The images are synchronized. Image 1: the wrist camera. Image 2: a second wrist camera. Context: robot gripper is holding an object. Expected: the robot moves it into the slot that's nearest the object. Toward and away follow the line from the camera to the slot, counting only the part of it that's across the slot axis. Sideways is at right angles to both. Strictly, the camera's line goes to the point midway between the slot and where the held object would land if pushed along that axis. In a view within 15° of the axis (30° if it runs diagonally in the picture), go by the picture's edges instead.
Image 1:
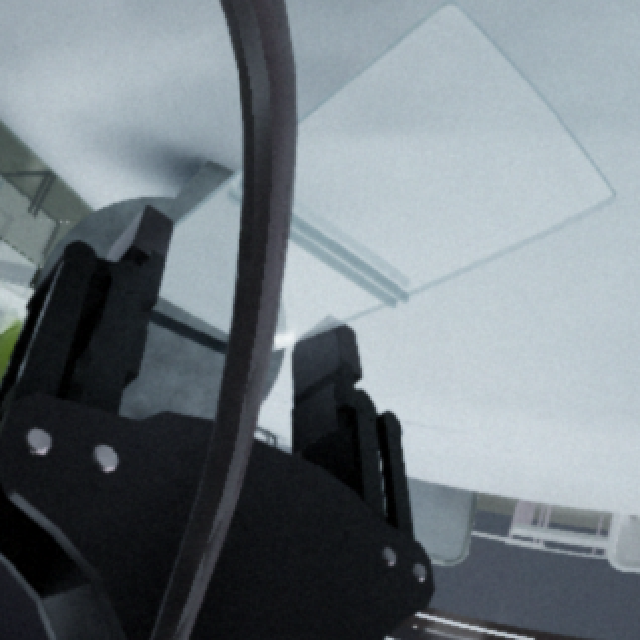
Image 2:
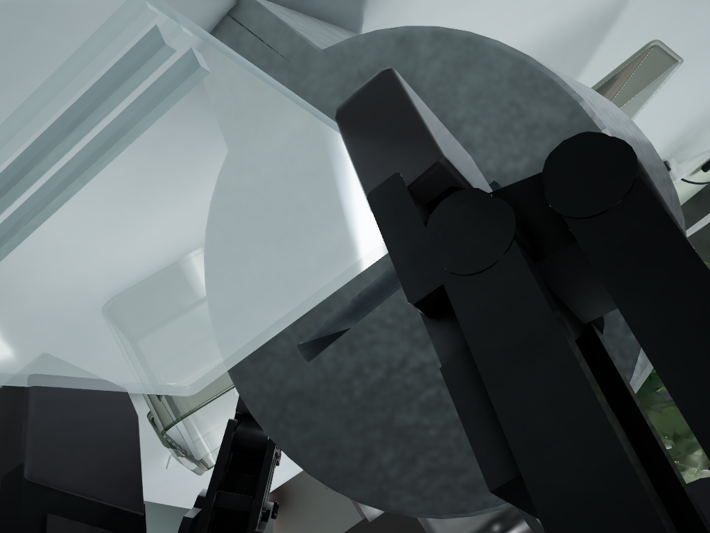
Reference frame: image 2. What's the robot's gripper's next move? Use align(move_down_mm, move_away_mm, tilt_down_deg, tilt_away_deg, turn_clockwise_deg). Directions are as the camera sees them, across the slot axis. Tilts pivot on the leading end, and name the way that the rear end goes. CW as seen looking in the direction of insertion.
align(-0.9, 2.4, 15, 4, -1)
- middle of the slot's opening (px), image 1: [165, 322]
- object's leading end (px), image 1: [196, 314]
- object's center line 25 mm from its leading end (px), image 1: [246, 287]
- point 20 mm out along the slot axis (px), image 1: [180, 313]
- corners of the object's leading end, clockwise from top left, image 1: [123, 269], [265, 349], [263, 354], [120, 274]
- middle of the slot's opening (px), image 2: [394, 278]
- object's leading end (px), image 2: [310, 304]
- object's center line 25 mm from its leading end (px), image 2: [202, 274]
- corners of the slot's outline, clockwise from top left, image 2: [296, 345], [495, 179], [510, 198], [307, 363]
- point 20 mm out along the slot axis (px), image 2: [341, 290]
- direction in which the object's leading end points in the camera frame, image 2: [0.47, 0.18, 0.86]
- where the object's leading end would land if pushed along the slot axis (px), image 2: [406, 280]
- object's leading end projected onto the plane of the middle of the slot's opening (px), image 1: [168, 328]

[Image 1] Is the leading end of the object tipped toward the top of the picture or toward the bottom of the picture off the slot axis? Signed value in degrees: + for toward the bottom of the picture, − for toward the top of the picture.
0

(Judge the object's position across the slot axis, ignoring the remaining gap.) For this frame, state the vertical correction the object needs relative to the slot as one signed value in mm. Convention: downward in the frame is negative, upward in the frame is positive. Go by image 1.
+2.5 mm

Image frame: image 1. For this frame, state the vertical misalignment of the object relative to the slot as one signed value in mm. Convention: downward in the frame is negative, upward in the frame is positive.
-2.5 mm
